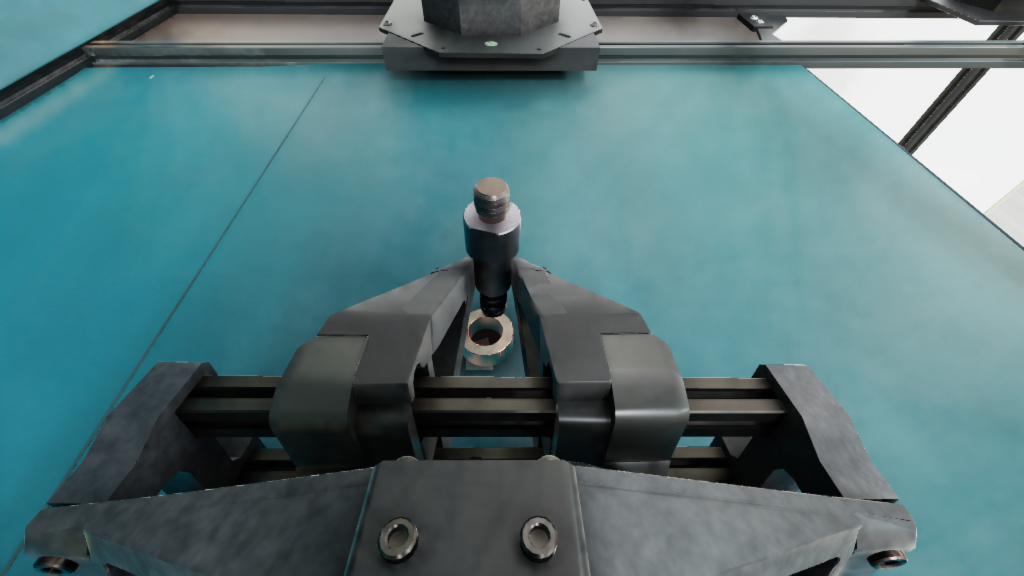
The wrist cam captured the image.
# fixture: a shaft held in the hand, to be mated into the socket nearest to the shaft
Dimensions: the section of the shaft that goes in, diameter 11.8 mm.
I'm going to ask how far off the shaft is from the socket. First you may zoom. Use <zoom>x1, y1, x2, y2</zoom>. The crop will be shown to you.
<zoom>420, 230, 560, 370</zoom>
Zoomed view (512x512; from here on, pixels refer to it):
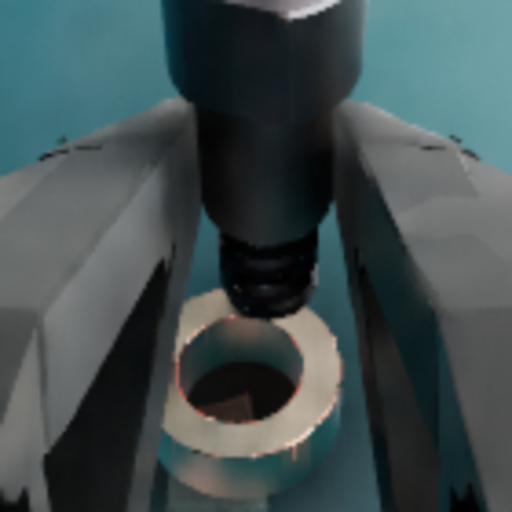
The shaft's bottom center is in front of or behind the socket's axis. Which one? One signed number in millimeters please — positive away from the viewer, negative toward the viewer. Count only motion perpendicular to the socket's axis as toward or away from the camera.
7.9
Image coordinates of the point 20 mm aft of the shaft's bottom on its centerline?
x=268, y=185
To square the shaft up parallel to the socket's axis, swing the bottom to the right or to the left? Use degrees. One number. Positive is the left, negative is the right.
-1
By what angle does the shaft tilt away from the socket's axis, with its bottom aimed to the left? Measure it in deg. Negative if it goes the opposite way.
1
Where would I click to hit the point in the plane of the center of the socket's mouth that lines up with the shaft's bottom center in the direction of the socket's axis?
x=270, y=314
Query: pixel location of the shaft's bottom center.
x=269, y=288
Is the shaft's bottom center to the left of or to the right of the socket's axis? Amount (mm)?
4.3 mm right
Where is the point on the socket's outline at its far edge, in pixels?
x=237, y=317
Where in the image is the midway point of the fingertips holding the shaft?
x=268, y=134
